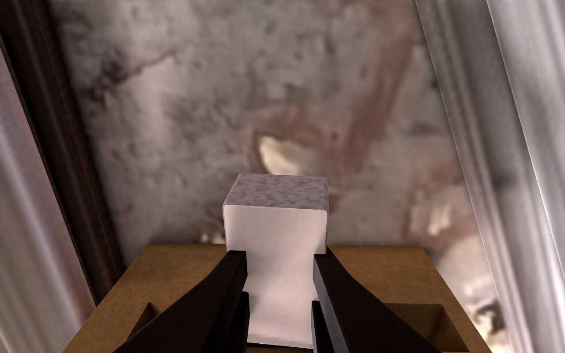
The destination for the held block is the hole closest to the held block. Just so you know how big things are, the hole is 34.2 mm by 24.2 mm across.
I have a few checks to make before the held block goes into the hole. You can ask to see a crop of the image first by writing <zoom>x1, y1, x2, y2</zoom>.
<zoom>110, 93, 370, 353</zoom>
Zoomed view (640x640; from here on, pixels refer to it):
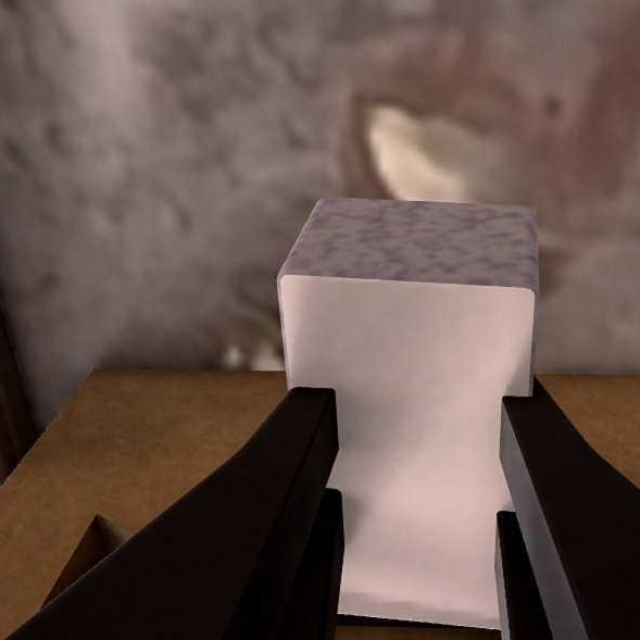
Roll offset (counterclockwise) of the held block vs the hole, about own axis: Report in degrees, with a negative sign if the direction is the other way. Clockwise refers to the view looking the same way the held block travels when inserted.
-4.5
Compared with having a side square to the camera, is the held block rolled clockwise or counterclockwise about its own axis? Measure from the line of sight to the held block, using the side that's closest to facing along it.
clockwise
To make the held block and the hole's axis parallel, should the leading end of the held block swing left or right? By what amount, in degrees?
right, 0.2°
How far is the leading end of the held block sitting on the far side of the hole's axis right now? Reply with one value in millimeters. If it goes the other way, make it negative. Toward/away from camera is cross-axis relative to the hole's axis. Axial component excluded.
-5.4
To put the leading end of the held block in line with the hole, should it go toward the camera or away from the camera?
away
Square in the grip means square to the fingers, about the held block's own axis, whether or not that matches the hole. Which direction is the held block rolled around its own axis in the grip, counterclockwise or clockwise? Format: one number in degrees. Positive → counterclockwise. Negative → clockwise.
-6.3
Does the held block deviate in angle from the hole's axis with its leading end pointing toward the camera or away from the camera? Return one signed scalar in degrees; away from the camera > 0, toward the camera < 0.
5.7
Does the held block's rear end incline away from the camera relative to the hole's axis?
no
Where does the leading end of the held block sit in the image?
(419,564)
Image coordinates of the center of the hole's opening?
(418,565)
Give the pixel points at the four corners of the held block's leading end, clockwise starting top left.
(338,506), (517,521), (515,633), (309,612)
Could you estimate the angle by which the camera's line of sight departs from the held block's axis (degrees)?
39.6°
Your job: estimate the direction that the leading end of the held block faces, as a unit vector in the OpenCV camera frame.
[0.00, 0.90, 0.44]
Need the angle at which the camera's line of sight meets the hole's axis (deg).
45.2°
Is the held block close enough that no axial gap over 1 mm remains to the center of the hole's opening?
no
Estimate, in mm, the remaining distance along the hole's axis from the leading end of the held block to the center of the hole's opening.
5.5 mm
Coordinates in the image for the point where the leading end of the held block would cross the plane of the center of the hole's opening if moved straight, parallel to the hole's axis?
(420,591)
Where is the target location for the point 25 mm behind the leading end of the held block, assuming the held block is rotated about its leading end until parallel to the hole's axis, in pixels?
(417,429)
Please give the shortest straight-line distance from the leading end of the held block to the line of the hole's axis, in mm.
5.4 mm
